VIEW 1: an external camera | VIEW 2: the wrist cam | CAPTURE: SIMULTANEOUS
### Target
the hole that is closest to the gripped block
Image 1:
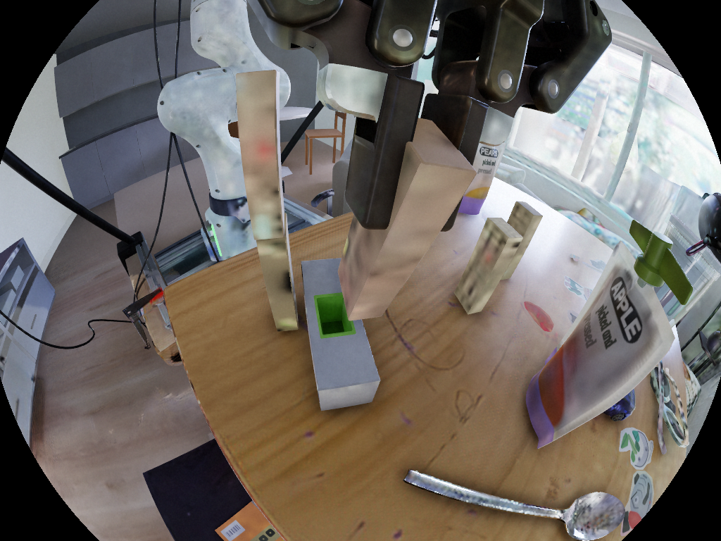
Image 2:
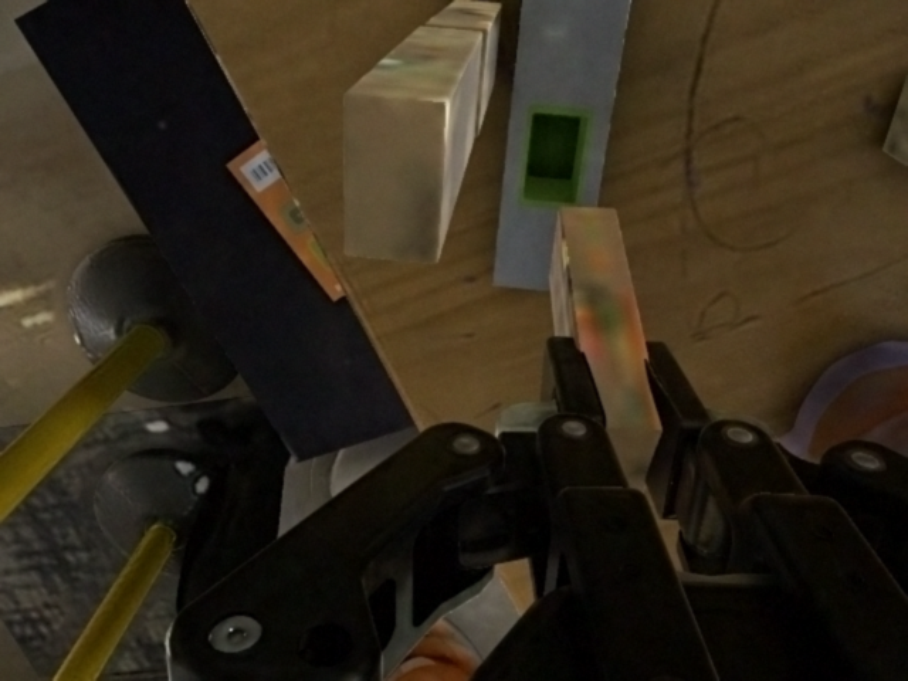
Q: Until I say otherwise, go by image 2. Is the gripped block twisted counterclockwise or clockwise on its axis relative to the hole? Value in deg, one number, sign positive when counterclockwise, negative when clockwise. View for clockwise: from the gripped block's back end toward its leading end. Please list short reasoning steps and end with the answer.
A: Across its leading end, its midline runs from (553, 243) to (608, 245)
Matched to the hole, that would run from (553, 242) to (608, 246)
So it's rolled about 2° counterclockwise
Final answer: 2

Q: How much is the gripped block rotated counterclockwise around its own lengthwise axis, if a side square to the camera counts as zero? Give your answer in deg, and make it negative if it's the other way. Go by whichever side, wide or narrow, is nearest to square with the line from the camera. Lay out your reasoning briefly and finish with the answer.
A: Across its leading end, its midline runs from (553, 243) to (608, 245)
Square to the camera, that would run from (553, 248) to (608, 239)
So it's rolled about 14° clockwise
Final answer: -14

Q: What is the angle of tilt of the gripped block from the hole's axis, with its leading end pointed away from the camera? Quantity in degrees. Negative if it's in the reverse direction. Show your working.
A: Leading end at (580, 244)
50 mm back along its center line: (599, 378)
If it were straight, that would be at (594, 329)
The difference has a component of 54.4 px away from the camera
At about 3.92 px/mm, that's 54.4 / 3.92 = 13.9 mm
Its back end leans asin(13.9 / 50) = 16° that way, so its leading end points toward the camera
Final answer: -16

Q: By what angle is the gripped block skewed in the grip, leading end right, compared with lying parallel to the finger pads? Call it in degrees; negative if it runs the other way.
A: 1

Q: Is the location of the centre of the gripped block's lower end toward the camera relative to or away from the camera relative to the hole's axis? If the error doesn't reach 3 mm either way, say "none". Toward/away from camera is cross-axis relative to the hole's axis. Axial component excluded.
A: Away
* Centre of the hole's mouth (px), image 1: (333, 313)
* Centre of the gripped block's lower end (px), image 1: (358, 293)
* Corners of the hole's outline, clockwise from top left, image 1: (316, 298), (343, 295), (352, 330), (322, 334)
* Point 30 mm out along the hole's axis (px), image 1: (334, 274)
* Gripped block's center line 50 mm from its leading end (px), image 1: (395, 211)
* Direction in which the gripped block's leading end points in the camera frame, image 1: [-0.22, 0.54, 0.81]
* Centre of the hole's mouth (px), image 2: (554, 159)
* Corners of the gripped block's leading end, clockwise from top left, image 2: (558, 205), (616, 207), (601, 280), (548, 278)
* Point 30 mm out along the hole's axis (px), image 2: (557, 189)
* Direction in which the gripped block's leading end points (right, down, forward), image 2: [0.04, -0.70, 0.71]
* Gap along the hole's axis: 30.7 mm
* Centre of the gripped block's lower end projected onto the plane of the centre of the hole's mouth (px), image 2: (575, 208)
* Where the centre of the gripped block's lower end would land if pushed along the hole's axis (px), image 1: (353, 332)

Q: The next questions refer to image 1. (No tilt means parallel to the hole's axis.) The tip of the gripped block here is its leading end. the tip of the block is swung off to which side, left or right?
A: left

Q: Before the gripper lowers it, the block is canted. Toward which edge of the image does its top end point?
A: Right
